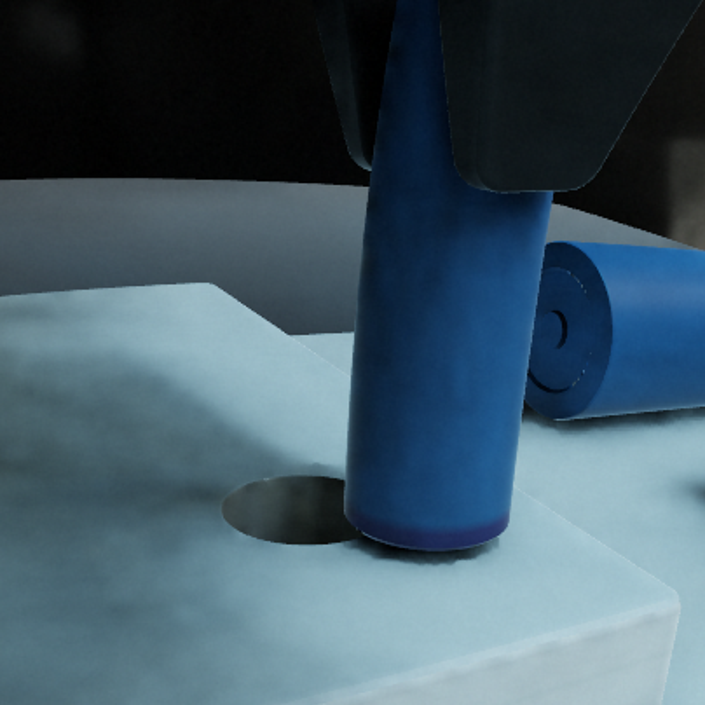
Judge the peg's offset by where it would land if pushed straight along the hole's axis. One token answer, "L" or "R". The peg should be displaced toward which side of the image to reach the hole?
L
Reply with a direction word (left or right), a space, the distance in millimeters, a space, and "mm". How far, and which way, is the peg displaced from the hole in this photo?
right 12.0 mm
